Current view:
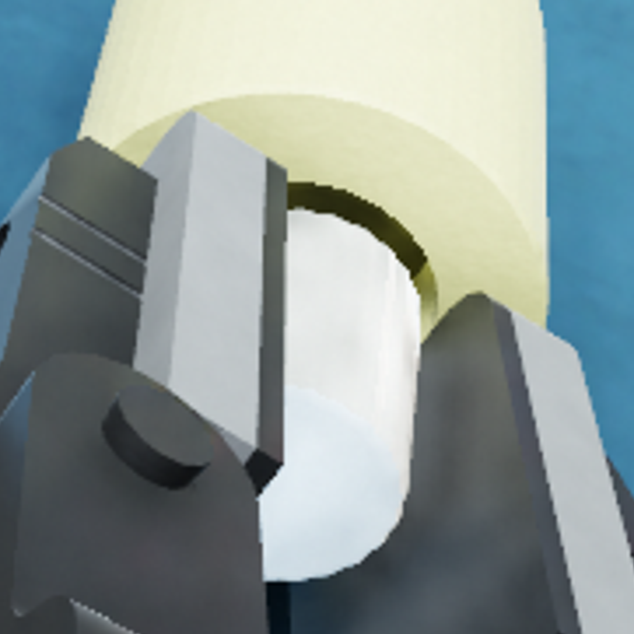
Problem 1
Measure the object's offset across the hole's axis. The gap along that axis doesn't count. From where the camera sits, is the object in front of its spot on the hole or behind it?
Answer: in front
